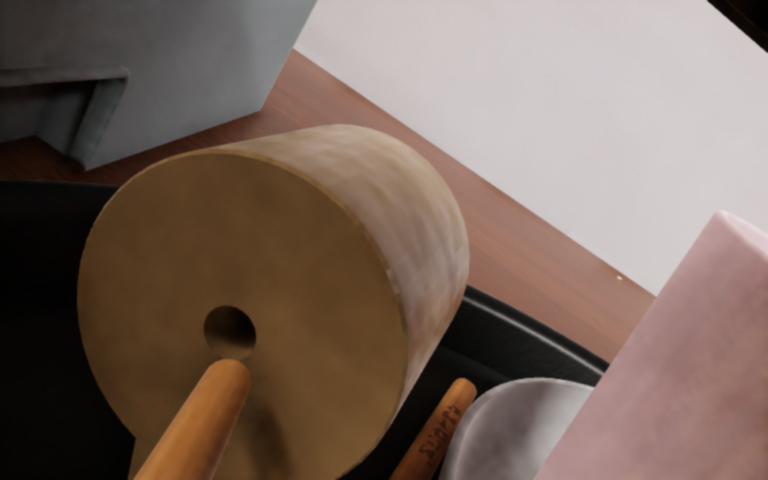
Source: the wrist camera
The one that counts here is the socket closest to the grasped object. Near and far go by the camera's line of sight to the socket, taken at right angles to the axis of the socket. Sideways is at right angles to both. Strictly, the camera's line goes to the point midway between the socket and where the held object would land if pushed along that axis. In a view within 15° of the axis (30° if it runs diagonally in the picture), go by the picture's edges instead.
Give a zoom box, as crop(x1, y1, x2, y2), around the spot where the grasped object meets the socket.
crop(70, 130, 420, 480)
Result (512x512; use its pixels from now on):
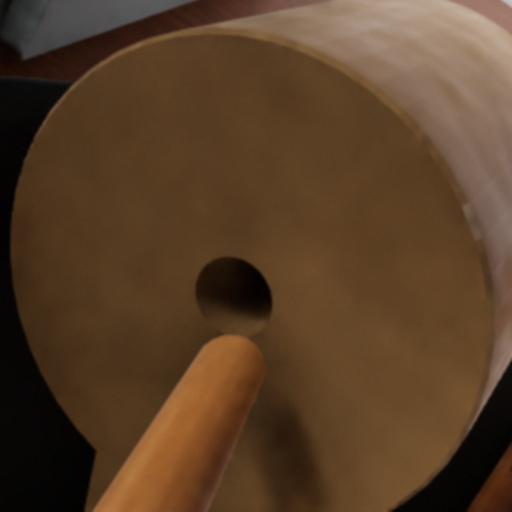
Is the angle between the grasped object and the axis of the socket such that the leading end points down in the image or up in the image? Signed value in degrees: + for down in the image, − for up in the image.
-10
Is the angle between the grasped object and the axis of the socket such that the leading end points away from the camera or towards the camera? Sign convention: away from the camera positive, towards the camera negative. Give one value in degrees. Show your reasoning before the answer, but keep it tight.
Leading end at (233, 361)
10 mm back along its center line: (203, 418)
If it were straight, that would be at (167, 416)
The difference has a component of 23.4 px towards the camera
At about 11.19 px/mm, that's 23.4 / 11.19 = 2.1 mm
Its rear end leans asin(2.1 / 10) = 12° that way, so its leading end points away from the camera
So: 12
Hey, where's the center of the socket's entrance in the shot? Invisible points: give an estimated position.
(233, 297)
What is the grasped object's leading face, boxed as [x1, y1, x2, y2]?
[199, 329, 268, 393]
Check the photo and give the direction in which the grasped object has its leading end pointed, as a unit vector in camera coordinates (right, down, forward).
[0.01, -0.22, 0.97]
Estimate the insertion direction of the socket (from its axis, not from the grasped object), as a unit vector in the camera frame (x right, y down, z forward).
[0.28, -0.22, 0.93]
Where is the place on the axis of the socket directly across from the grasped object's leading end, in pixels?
(201, 319)
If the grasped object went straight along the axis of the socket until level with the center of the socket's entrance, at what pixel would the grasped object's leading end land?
(263, 336)
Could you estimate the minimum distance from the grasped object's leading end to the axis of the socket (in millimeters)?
4.3
